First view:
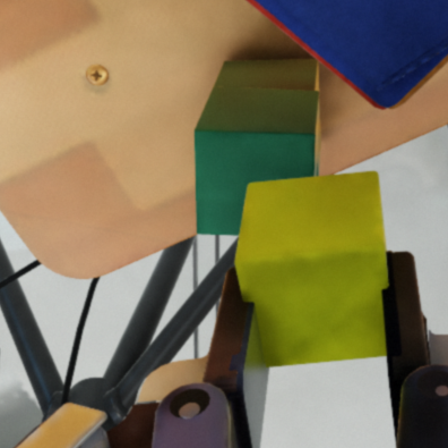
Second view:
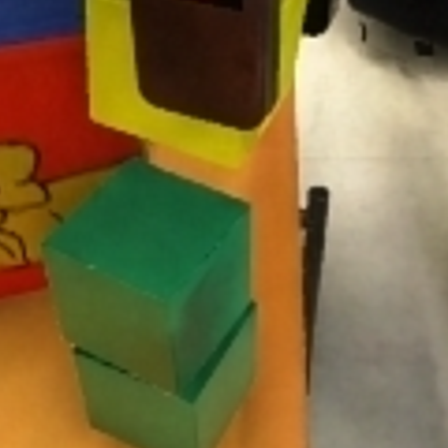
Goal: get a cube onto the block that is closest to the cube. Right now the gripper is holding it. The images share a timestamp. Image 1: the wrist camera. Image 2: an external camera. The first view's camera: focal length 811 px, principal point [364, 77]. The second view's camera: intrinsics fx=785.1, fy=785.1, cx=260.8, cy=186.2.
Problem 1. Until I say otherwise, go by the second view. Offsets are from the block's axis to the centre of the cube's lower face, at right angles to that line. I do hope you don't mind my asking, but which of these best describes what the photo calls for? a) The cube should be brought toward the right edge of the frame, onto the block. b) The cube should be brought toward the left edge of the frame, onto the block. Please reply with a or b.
b

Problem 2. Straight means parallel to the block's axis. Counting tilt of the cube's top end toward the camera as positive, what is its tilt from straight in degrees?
3°

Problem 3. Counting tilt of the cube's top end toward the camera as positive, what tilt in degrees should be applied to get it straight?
-3°

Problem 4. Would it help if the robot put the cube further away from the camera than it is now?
No

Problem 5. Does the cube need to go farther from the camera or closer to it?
Closer to the camera, by 13.1 mm.

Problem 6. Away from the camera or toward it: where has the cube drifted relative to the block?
Away from it

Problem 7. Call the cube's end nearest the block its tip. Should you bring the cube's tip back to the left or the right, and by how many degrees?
The right, 6°

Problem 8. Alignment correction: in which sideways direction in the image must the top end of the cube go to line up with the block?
Left

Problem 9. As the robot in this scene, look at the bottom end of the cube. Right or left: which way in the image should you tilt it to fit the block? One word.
right

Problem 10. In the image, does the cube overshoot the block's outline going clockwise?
No.

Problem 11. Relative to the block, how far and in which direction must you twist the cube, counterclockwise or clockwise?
Twist it 8° clockwise.
